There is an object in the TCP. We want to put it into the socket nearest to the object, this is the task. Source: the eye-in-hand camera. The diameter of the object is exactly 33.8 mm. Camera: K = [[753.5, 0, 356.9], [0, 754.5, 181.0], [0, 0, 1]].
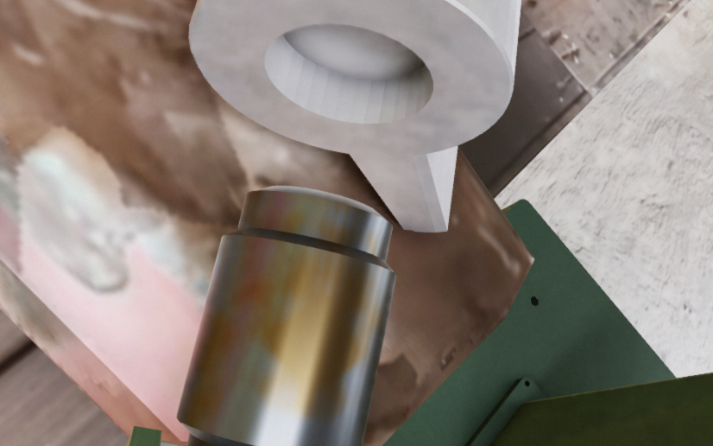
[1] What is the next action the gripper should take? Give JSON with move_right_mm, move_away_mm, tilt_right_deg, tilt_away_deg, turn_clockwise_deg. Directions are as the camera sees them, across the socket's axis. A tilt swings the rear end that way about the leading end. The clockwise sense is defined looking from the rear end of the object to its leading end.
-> {"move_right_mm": 0.2, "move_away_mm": -4.8, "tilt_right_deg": 1, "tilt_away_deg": -13, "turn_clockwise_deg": 0}
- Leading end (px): [321, 202]
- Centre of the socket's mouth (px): [348, 78]
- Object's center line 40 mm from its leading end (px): [274, 412]
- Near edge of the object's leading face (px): [324, 188]
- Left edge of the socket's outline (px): [264, 60]
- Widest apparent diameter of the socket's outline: 170 px
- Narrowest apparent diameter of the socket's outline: 95 px
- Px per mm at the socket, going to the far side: 2.7
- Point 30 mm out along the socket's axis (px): [320, 211]
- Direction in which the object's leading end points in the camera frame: [0.21, -0.95, 0.21]
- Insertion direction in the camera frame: [0.17, -0.88, 0.44]
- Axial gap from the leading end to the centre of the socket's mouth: 26 mm
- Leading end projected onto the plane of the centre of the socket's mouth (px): [344, 90]
